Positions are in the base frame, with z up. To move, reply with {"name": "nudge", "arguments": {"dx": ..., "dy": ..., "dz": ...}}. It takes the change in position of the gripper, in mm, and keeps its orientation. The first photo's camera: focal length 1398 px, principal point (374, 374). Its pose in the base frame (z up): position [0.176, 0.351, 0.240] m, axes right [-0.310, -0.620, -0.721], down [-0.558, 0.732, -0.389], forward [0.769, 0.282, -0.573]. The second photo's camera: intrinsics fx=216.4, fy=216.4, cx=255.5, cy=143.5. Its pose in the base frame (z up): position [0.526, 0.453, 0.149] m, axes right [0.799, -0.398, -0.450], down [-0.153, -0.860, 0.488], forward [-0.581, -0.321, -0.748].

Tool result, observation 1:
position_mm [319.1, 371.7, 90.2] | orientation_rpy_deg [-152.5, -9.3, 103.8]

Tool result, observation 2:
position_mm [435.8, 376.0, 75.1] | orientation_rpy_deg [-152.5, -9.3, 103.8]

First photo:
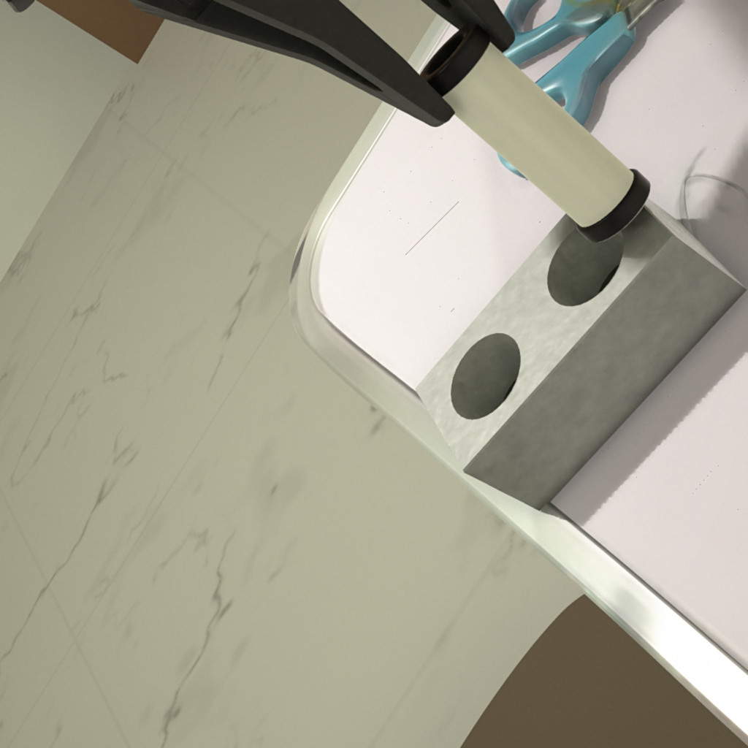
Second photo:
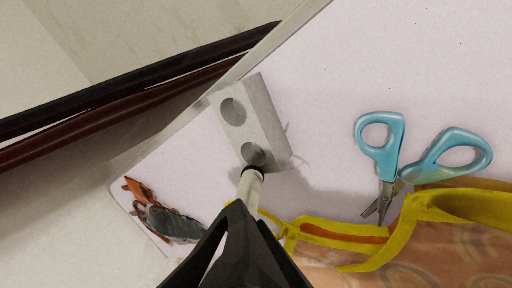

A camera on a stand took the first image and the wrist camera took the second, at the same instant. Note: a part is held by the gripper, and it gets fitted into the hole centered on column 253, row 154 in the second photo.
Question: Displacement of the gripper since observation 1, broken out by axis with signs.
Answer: [116.7, 4.3, -15.1]

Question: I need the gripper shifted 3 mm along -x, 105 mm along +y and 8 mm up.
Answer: {"name": "nudge", "arguments": {"dx": -3.0, "dy": 105.0, "dz": 8.0}}

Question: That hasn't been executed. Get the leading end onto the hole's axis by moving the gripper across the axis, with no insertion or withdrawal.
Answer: {"name": "nudge", "arguments": {"dx": 4.3, "dy": 14.6, "dz": 0.0}}
